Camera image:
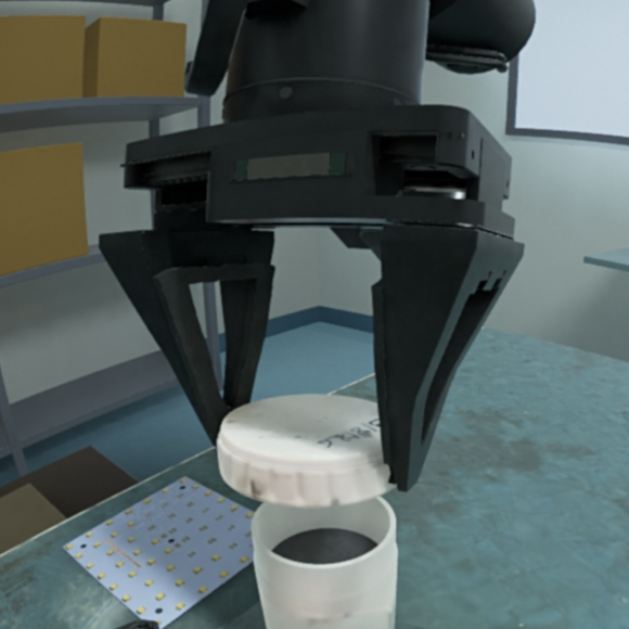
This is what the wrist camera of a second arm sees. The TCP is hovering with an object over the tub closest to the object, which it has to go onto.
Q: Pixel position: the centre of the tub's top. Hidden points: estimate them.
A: [323, 520]

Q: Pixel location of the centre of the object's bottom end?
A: [313, 464]

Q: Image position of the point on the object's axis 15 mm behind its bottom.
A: [313, 421]

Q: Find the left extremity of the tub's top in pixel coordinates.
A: [250, 524]

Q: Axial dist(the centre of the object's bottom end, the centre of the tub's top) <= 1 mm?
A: No

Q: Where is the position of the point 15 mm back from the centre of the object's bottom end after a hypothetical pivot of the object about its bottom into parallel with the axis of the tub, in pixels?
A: [311, 423]

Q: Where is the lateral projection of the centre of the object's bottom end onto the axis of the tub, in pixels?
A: [319, 458]

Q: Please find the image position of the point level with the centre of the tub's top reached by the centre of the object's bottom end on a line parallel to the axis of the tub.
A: [317, 527]

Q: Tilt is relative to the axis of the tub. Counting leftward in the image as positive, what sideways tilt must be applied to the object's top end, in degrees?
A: 3°

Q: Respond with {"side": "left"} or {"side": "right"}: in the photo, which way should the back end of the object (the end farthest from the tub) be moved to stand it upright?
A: {"side": "left"}

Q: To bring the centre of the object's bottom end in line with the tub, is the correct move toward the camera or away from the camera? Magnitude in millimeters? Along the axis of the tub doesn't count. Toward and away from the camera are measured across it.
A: Away, 4.0 mm

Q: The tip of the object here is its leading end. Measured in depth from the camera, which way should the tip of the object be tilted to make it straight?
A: Away from the camera

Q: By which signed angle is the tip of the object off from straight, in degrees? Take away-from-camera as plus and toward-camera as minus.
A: -6°
